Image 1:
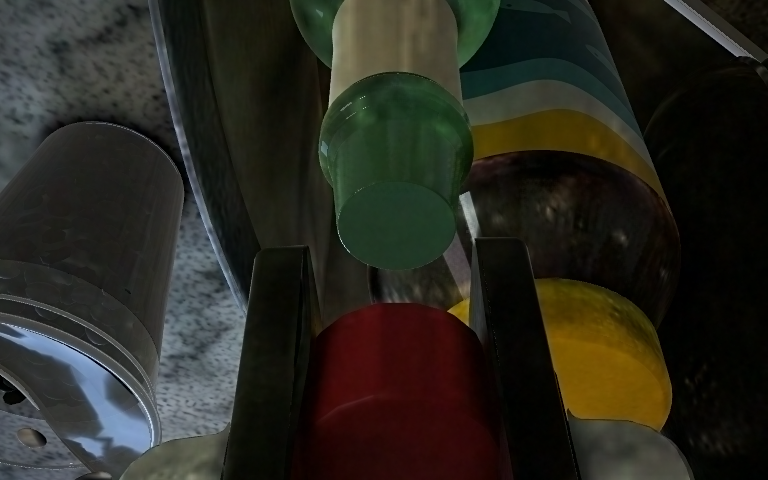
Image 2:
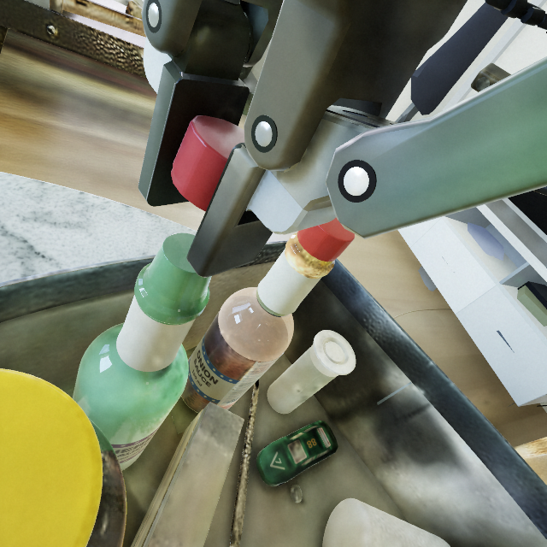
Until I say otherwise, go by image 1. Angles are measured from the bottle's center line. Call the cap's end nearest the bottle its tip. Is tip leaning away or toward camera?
away
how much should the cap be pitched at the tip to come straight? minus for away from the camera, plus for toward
+4.4°
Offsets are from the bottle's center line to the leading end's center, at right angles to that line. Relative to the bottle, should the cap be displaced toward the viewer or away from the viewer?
Toward the viewer
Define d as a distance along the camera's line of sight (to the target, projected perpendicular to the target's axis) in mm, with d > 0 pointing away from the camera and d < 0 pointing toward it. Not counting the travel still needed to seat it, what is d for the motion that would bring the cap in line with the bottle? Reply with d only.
-1.9
